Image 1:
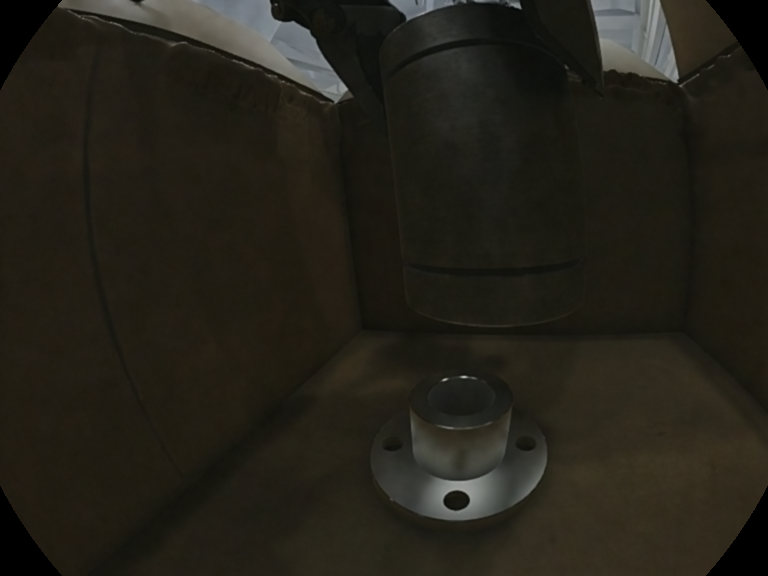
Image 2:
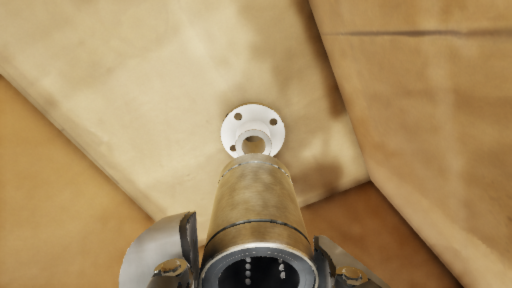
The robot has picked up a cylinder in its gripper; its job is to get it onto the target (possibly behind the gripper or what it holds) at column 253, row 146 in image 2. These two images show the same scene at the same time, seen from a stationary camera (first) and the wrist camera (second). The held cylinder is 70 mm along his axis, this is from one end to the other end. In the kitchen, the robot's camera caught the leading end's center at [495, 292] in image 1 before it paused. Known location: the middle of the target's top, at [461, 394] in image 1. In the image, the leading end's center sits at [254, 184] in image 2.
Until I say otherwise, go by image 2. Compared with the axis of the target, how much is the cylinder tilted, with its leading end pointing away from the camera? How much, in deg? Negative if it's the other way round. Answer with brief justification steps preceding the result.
If it were straight, the cylinder would be seen about 37° from end-on
It's seen about 37° from end-on
Its back end leans 37 - 37 = 0°
So: 0

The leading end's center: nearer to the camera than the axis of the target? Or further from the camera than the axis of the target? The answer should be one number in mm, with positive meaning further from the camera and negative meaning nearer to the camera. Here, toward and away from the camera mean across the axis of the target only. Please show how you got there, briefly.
Image 2: leading end at [254, 184], target at [253, 146]
Image 1: leading end at [495, 292], target at [461, 394]
Let g be the gap along the axis, d the offset away from image 2's camera, and s the offset to the right in image 2
s ≈ -0.7 mm
In image 2 it looks 26.8 mm out along the axis: 0.46 g + 0.89 d = 26.8
In image 1 it looks 28.0 mm out along the axis: 0.82 g + 0.49 d + 0.31 s = 28.0
Solving: g = 23.8 mm, d = 17.8 mm
So: 17.8
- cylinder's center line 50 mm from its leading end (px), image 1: [480, 114]
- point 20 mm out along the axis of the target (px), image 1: [461, 326]
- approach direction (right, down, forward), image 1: [0.10, 0.97, 0.24]
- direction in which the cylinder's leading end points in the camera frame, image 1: [0.11, 0.96, 0.25]
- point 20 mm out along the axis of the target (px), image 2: [254, 160]
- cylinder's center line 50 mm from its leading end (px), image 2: [257, 245]
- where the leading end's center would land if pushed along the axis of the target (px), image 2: [253, 166]
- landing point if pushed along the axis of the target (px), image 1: [493, 366]

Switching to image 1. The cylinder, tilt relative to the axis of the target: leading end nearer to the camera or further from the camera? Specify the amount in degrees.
0 degrees

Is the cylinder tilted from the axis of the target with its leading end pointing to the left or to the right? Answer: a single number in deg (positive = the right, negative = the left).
0

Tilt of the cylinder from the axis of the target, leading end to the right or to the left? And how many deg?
0 degrees
